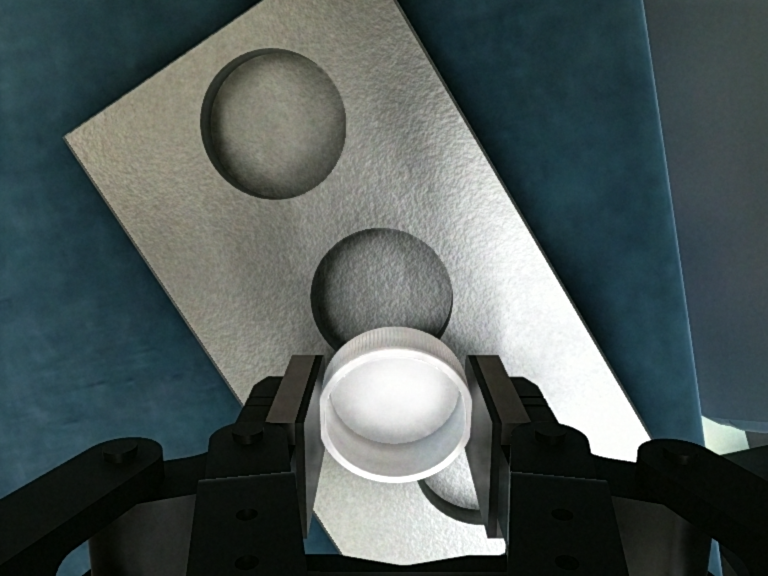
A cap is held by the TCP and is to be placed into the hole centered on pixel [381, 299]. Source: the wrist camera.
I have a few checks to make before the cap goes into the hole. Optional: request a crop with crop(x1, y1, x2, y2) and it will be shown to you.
crop(130, 120, 560, 550)
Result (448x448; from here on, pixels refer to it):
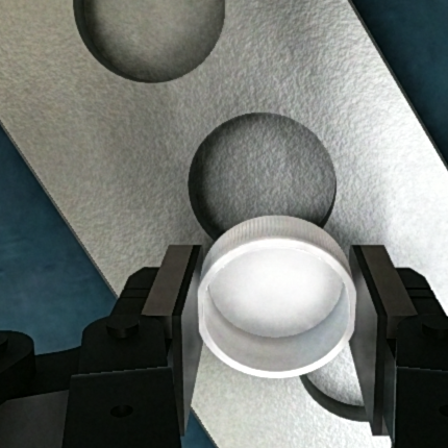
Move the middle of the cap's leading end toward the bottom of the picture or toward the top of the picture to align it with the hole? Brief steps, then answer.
Leading end at (275, 277), hole at (261, 186)
Gap along the axis ≈ 9.7 mm
Pushed straight in, it lands at (277, 263)
Its miss has a component of 76.7 px toward the bottom of the picture
Scale that way ≈ 4.33 px/mm
Offset = 76.7 / 4.33 = 17.7 mm
Final answer: up
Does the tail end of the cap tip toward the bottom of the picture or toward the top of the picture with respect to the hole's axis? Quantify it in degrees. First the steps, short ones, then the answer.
Leading end at (275, 277)
10 mm back along its center line: (276, 302)
If it were straight, that would be at (273, 293)
The difference has a component of 10.2 px toward the bottom of the picture
At about 4.75 px/mm, that's 10.2 / 4.75 = 2.1 mm
Its tail end leans asin(2.1 / 10) = 12° that way, so its leading end points toward the top of the picture
Final answer: down, 12°
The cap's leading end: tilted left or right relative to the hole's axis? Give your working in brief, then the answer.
Leading end at (275, 277)
10 mm back along its center line: (276, 302)
If it were straight, that would be at (273, 293)
The difference has a component of 3.1 px right
At about 4.98 px/mm, that's 3.1 / 4.98 = 0.6 mm
Its tail end leans asin(0.6 / 10) = 3° that way, so its leading end points left
Final answer: left
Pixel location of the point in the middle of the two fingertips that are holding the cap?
(276, 299)
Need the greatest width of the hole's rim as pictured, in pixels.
149 px
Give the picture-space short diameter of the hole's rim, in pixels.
145 px
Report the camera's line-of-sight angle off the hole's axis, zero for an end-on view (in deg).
12°
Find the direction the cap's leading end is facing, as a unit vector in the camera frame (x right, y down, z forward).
[0.00, -0.39, 0.92]
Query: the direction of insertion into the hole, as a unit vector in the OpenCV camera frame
[0.06, -0.18, 0.98]
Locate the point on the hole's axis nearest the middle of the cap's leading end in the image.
(258, 195)
